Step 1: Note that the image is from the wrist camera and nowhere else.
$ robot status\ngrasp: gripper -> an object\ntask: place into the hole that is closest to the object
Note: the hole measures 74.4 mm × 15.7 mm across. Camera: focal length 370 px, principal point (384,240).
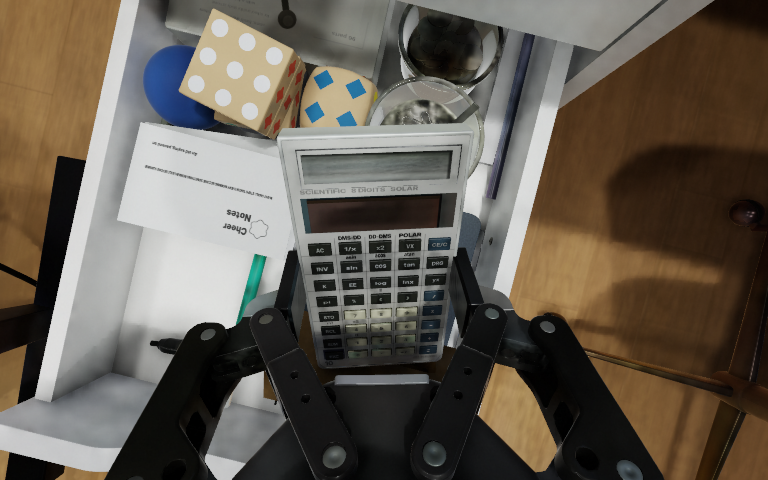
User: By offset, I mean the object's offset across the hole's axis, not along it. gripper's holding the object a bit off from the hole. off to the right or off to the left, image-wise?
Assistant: to the right
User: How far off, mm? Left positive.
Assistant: -3.0 mm
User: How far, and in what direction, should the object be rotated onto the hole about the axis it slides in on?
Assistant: 12 degrees clockwise
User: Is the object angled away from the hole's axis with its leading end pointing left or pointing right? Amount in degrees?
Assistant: 11° right
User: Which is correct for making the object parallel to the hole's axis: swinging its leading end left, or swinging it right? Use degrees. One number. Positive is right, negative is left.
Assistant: -11
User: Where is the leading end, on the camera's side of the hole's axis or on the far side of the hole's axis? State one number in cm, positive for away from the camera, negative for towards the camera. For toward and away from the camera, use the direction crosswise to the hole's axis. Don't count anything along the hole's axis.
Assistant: -1.09
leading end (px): (380,357)
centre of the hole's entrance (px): (377,349)
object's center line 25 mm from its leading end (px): (379,329)
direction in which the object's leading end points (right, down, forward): [0.01, 0.81, 0.59]
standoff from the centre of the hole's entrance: 0.73 cm
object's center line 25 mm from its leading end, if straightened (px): (388,330)
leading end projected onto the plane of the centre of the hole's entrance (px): (377,365)
